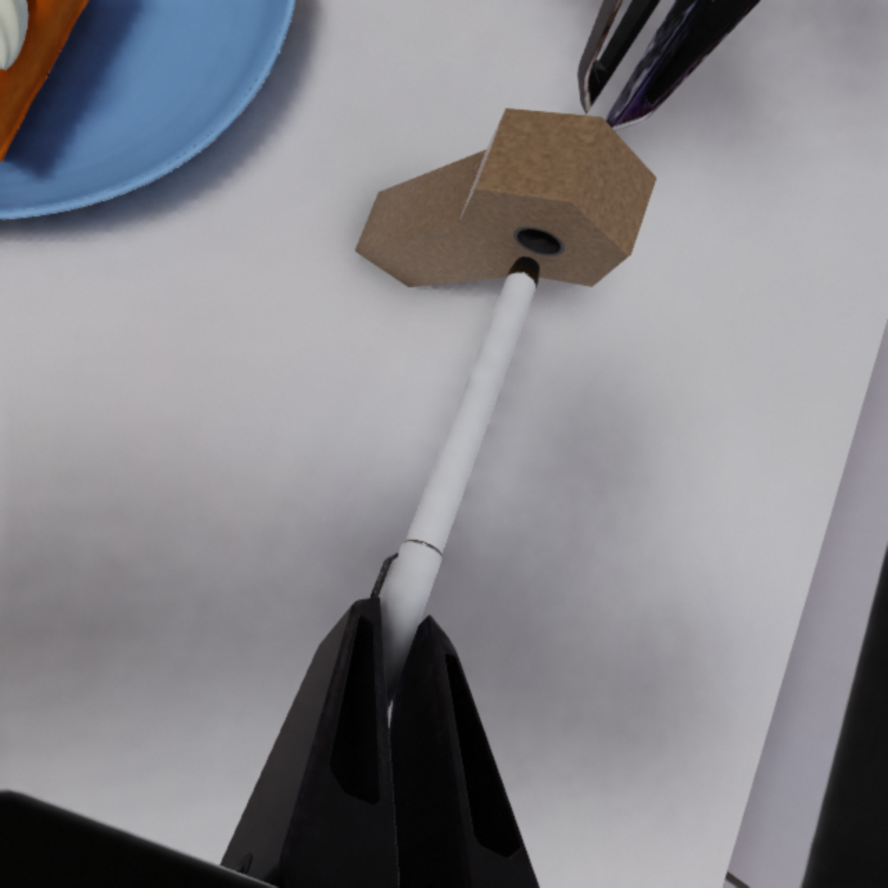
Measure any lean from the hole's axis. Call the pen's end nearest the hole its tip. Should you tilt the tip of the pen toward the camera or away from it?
toward
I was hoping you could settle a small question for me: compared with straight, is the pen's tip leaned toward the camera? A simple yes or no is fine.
No
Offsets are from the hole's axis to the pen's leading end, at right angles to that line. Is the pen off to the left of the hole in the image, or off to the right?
It's off to the left.
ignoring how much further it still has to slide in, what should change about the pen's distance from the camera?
make it closer
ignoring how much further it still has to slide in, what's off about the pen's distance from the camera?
it's too far
